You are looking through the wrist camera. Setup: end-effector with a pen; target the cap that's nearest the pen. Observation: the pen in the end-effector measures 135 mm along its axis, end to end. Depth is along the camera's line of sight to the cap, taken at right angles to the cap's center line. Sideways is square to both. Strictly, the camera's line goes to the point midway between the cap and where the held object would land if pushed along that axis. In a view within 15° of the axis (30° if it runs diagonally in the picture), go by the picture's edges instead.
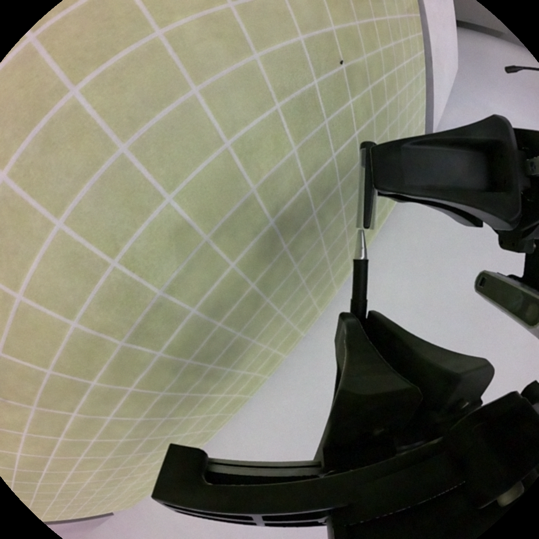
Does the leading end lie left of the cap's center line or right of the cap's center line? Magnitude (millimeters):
Left, 2.0 mm
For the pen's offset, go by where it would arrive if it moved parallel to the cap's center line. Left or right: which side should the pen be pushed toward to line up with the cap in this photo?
right
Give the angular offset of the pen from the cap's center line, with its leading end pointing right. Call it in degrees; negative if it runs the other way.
-6.1
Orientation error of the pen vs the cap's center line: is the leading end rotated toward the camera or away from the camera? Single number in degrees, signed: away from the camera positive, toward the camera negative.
+6.0
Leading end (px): [360, 229]
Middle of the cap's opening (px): [365, 228]
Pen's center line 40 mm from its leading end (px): [358, 305]
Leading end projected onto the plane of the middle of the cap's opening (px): [361, 228]
